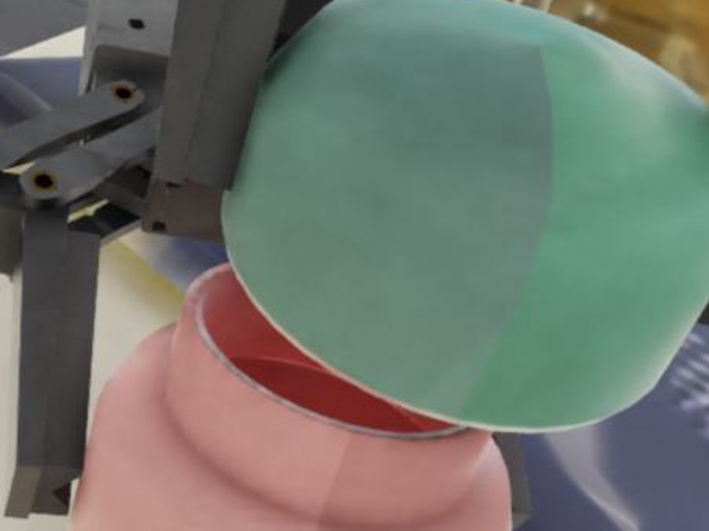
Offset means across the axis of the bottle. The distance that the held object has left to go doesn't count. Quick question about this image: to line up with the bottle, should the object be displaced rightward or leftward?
It should be displaced leftward.
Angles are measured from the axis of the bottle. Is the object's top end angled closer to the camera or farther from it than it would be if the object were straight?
It's angled closer to the camera.
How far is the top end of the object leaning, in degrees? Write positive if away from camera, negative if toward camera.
-12°
